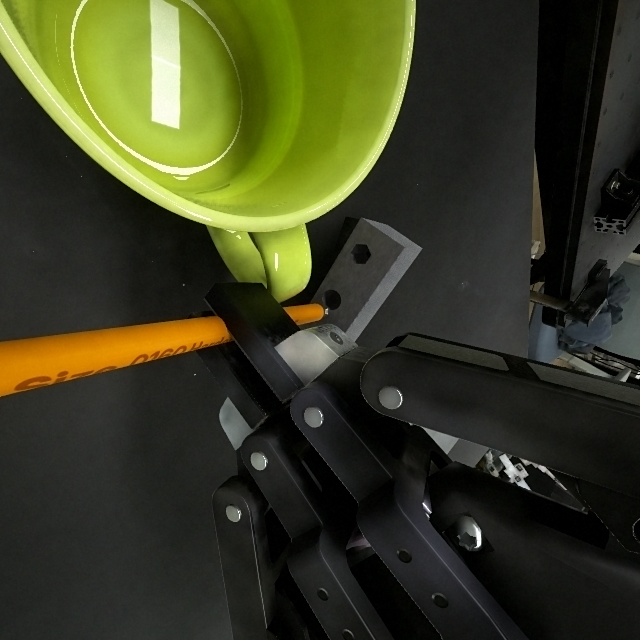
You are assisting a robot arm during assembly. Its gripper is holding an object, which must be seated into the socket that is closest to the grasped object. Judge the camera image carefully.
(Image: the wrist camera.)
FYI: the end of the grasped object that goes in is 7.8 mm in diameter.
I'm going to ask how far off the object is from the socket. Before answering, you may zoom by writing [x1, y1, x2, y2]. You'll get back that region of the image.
[280, 270, 380, 370]
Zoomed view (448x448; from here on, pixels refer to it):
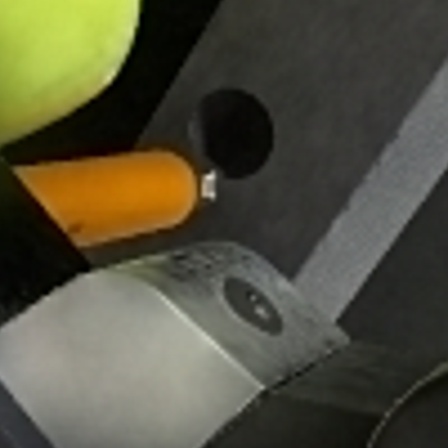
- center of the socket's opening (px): (231,133)
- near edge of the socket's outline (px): (271,119)
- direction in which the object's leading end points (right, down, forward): [0.43, -0.11, 0.90]
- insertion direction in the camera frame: [0.45, -0.19, 0.87]
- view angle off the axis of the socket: 26 degrees
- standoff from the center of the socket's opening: 2.5 mm
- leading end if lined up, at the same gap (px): (221,136)
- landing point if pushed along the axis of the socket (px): (215,176)
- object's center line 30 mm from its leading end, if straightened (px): (59,235)

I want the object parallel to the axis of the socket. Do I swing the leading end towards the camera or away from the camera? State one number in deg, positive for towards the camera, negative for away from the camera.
+3

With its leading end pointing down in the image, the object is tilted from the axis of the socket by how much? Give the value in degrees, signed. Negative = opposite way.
+4

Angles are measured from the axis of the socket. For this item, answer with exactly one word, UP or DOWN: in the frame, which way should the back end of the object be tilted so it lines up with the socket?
DOWN

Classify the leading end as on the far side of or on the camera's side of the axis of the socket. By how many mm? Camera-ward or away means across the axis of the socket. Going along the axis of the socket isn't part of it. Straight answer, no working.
far side, 3.5 mm

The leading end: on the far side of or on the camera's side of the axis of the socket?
far side
